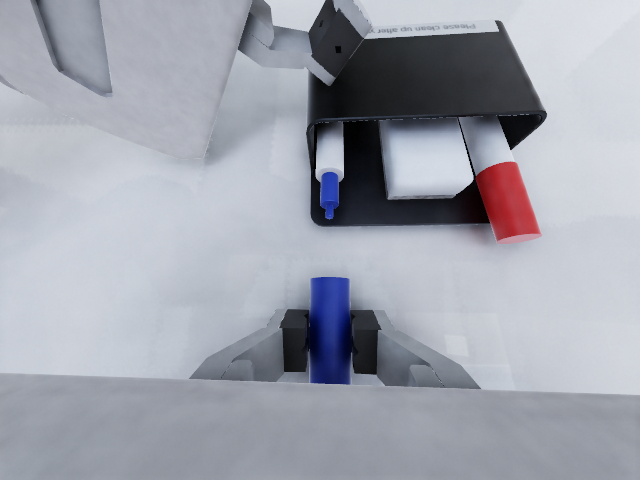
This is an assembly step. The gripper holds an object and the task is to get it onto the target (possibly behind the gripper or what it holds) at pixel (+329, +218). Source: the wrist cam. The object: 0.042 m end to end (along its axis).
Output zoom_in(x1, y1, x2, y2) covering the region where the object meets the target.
zoom_in(220, 180, 420, 380)
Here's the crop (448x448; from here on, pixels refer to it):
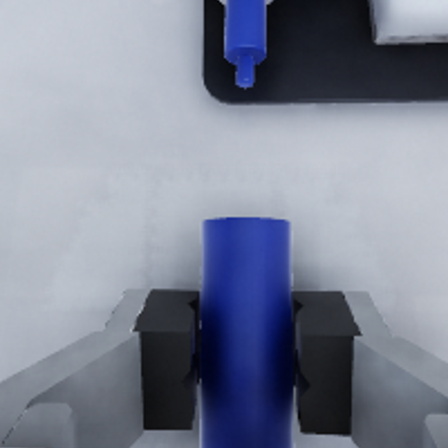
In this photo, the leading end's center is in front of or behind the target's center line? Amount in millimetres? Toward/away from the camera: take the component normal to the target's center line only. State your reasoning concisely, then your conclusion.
Leading end at (245, 222), target at (244, 85)
Gap along the axis ≈ 35.5 mm
Pushed straight on, it lands at (244, 70)
Its miss has a component of 15.1 px toward the viewer
Scale that way ≈ 1.75 px/mm
Offset = 15.1 / 1.75 = 8.6 mm
Final answer: 8.6 mm in front
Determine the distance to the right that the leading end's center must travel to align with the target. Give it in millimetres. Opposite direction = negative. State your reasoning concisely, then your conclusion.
Leading end at (245, 222), target at (244, 85)
Gap along the axis ≈ 35.5 mm
Pushed straight on, it lands at (244, 70)
Its miss has a component of 0.1 px to the left
Scale that way ≈ 4.07 px/mm
Offset = 0.1 / 4.07 = 0.0 mm
Final answer: 0.0
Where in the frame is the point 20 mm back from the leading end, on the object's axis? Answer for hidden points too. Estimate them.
(246, 326)
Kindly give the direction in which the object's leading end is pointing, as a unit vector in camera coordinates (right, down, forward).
[0.01, -0.95, 0.31]
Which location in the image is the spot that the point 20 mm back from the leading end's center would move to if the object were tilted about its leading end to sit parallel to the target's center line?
(246, 326)
